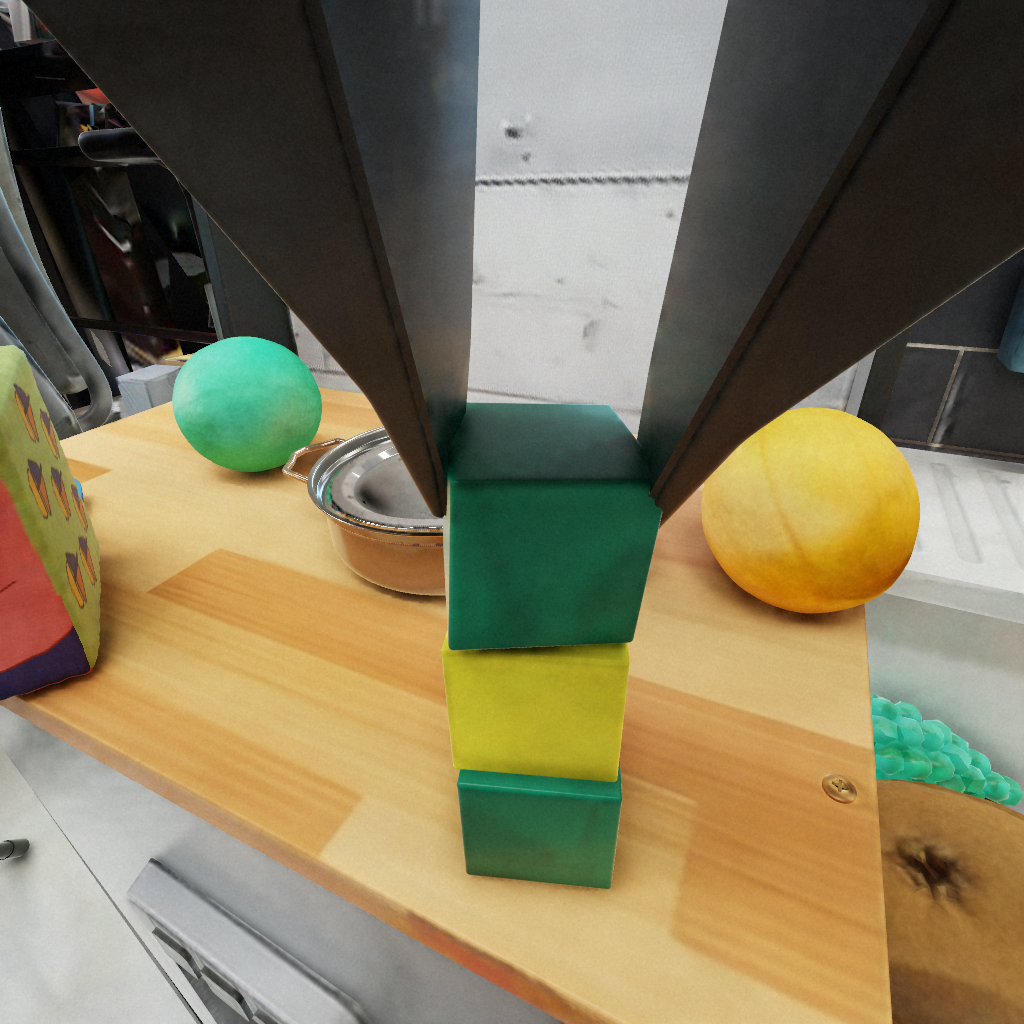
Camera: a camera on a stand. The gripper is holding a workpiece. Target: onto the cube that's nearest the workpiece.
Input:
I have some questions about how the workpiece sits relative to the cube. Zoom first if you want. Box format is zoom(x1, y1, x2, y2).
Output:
zoom(270, 430, 700, 860)
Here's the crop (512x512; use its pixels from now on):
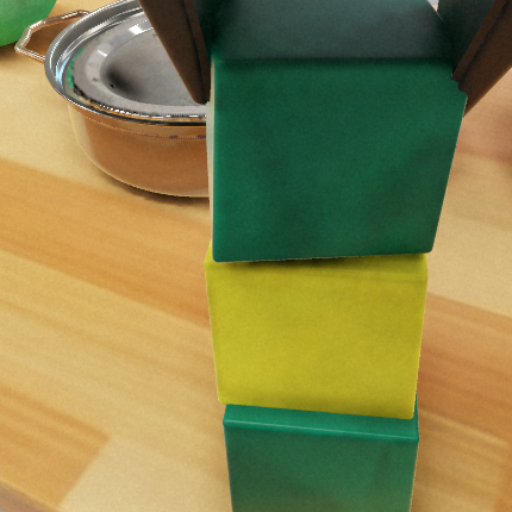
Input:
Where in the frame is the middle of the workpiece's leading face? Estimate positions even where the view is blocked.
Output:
(308,190)
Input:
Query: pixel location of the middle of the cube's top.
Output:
(321,198)
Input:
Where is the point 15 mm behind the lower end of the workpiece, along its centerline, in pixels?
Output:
(316,102)
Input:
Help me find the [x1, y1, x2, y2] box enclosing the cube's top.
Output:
[200, 139, 430, 277]
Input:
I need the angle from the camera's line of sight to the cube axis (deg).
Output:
51.6
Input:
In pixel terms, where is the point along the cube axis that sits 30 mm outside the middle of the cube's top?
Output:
(321,10)
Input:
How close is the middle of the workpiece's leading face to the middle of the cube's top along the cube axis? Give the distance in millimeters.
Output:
1.7 mm
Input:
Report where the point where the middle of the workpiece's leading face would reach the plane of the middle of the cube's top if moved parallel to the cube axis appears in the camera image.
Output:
(308,199)
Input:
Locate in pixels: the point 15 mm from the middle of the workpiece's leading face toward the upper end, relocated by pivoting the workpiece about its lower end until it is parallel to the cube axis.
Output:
(307,101)
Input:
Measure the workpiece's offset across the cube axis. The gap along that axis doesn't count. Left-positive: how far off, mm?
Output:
1.9 mm
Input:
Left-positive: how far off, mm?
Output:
1.9 mm
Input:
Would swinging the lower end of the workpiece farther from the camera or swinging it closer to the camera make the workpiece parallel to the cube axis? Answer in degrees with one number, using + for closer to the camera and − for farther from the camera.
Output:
0.4
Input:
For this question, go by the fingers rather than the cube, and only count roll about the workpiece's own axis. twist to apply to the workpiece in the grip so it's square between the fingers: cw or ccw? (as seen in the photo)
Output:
cw
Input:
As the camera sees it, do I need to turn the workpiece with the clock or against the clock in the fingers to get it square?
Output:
with
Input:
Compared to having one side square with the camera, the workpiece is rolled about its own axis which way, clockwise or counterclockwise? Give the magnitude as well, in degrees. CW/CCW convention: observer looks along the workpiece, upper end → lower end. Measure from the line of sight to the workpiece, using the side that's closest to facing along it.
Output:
12.4° counterclockwise
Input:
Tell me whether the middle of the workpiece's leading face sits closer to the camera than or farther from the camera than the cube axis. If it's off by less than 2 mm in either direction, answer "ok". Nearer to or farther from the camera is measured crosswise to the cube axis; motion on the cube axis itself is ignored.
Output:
ok
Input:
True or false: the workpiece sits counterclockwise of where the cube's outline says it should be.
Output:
True.
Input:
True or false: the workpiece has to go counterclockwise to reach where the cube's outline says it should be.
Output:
False.
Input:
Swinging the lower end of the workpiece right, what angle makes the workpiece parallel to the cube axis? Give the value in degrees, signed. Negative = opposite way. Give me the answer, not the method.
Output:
5.1
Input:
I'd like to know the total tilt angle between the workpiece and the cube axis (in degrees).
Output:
5.1
